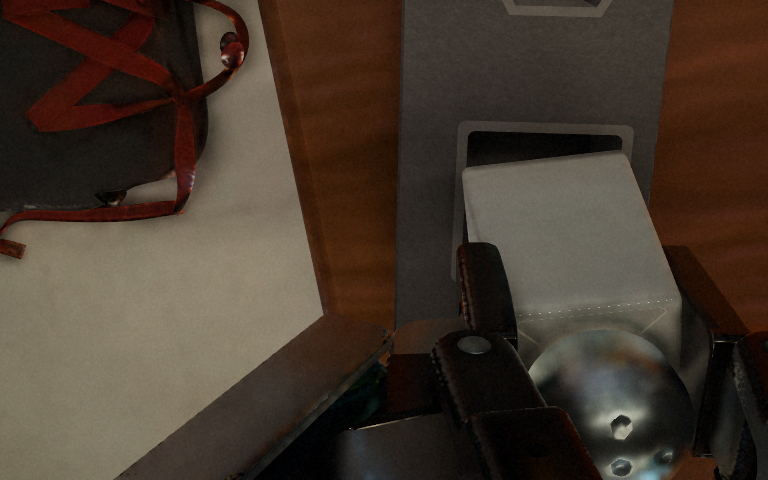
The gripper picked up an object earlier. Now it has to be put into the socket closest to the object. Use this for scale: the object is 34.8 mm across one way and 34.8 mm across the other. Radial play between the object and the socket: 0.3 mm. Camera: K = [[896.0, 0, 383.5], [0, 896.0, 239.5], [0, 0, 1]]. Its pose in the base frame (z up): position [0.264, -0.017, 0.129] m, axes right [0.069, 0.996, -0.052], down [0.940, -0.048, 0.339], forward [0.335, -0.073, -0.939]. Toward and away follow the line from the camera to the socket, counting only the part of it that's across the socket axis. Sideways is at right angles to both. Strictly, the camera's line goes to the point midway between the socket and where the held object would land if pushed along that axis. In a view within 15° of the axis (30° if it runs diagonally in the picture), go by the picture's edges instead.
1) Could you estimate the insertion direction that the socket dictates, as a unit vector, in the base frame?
[0.00, 0.00, -1.00]
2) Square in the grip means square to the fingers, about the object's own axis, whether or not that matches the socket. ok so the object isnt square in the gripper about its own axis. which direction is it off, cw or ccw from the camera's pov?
ccw
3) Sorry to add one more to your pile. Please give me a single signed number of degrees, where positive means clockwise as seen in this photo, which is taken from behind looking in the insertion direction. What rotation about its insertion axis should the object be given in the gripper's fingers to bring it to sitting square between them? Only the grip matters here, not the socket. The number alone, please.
7
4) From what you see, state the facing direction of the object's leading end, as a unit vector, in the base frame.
[-0.11, -0.01, -0.99]
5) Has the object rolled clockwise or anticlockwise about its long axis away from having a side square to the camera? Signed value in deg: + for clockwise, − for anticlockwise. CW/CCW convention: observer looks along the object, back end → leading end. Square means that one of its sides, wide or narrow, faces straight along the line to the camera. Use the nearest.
12
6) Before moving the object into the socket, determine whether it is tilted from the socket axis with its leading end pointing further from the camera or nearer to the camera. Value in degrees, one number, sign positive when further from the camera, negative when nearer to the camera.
-6
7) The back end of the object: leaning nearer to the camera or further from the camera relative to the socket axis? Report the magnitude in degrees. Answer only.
Further, 6°
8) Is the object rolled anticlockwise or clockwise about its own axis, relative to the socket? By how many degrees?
Anticlockwise, 9°
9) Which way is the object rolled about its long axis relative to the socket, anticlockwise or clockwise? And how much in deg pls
Anticlockwise, 9°
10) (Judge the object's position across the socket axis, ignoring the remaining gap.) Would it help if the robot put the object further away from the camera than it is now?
No
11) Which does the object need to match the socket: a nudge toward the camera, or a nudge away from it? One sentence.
It needs a nudge toward the camera.
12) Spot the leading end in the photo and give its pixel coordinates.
[546, 229]
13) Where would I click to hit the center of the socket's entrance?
[539, 206]
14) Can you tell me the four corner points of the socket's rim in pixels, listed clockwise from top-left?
[468, 130], [623, 135], [607, 278], [460, 273]
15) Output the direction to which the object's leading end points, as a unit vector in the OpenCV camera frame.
[0.03, -0.44, 0.90]
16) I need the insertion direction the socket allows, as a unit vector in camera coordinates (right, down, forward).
[0.05, -0.34, 0.94]
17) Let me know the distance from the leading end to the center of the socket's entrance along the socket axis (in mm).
14.7 mm
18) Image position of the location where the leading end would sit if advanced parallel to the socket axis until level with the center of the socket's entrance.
[539, 209]
